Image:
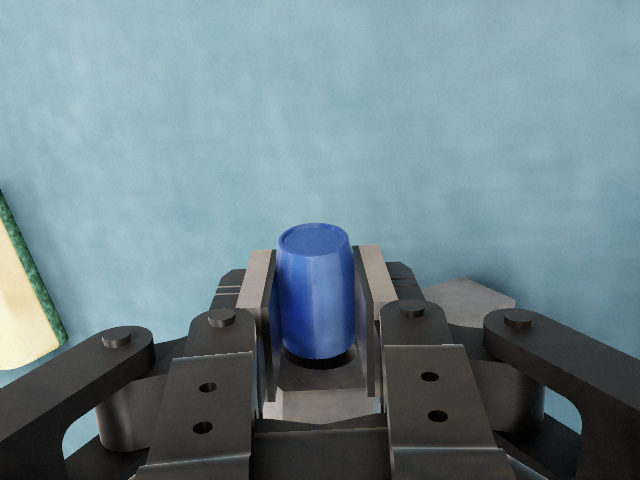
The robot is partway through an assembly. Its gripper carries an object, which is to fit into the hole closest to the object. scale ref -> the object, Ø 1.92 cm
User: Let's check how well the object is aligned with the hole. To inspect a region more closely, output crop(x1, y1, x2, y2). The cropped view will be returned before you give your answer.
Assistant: crop(170, 170, 410, 410)
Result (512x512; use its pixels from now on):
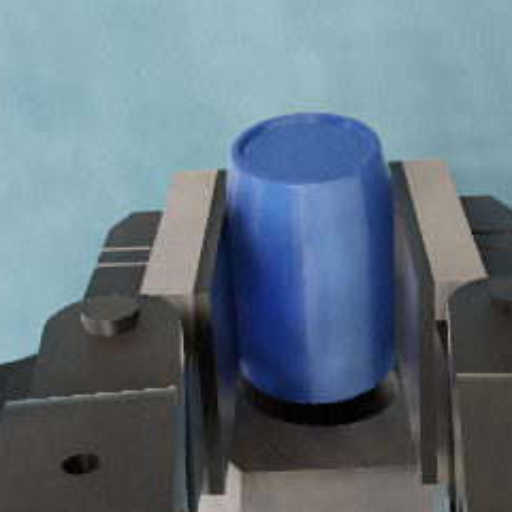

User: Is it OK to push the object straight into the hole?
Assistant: Not yet. Swing the object's back end 4° to the right and 8° away from the viewer, pivoting on its leading end. Then push it straight in.
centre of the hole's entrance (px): [318, 381]
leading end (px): [317, 354]
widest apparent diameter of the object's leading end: 158 px
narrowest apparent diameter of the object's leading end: 98 px
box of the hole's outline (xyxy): [237, 342, 398, 426]
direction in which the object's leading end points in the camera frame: [0.05, 0.87, 0.48]
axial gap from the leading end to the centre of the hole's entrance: 4.0 mm
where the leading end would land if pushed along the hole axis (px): [316, 382]
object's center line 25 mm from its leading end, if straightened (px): [324, 162]
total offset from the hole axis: 0.3 mm
